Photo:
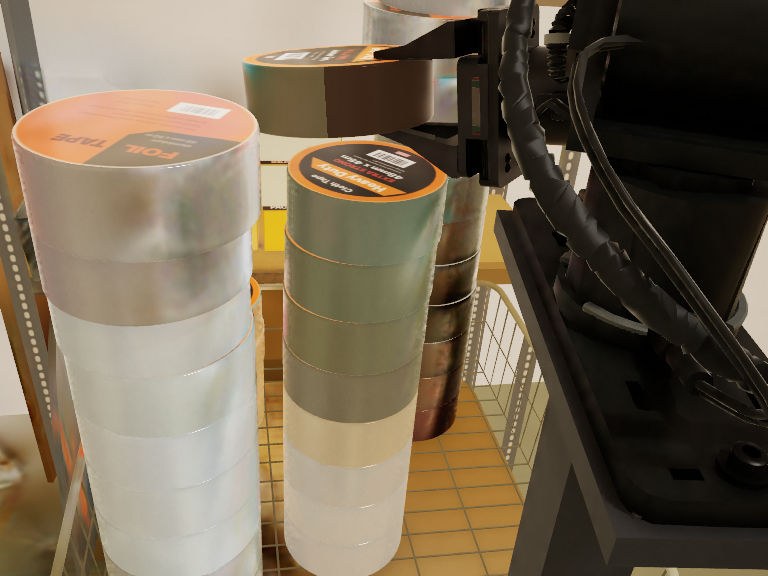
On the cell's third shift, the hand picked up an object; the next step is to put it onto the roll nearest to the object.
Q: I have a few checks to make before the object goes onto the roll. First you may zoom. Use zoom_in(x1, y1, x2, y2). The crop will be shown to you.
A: zoom_in(150, 0, 530, 380)
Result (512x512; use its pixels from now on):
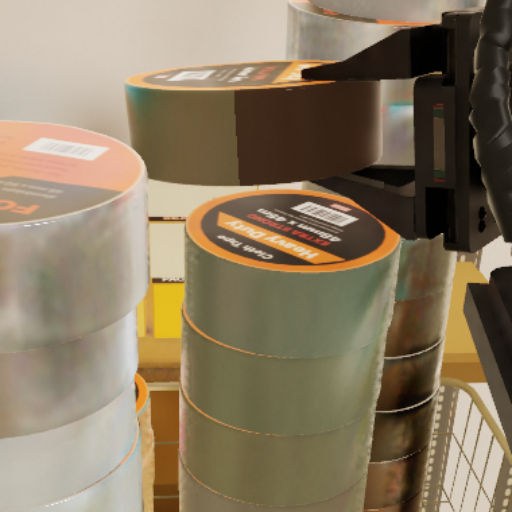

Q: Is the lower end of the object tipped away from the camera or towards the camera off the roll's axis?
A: towards

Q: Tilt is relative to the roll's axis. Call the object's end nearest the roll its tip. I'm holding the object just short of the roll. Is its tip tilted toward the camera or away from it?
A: Toward the camera.

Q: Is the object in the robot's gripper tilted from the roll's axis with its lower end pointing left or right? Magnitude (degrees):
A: 6 degrees right

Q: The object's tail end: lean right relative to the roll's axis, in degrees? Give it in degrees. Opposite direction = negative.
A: -6

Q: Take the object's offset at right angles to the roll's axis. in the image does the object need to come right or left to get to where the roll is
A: right

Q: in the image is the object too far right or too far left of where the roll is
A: too far left

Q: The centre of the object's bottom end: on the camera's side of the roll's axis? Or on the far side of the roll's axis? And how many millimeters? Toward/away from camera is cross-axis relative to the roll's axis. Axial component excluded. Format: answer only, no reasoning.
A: 17 mm to the camera's side

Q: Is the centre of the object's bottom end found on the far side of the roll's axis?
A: no

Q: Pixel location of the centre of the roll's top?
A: (293, 226)

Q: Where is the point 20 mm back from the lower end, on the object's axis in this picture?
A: (255, 122)

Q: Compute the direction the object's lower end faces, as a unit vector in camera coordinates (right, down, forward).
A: [0.04, 0.91, 0.40]

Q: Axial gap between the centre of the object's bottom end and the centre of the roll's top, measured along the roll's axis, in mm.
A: 44 mm

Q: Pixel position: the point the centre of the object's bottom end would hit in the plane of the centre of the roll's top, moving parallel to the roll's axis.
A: (255, 236)
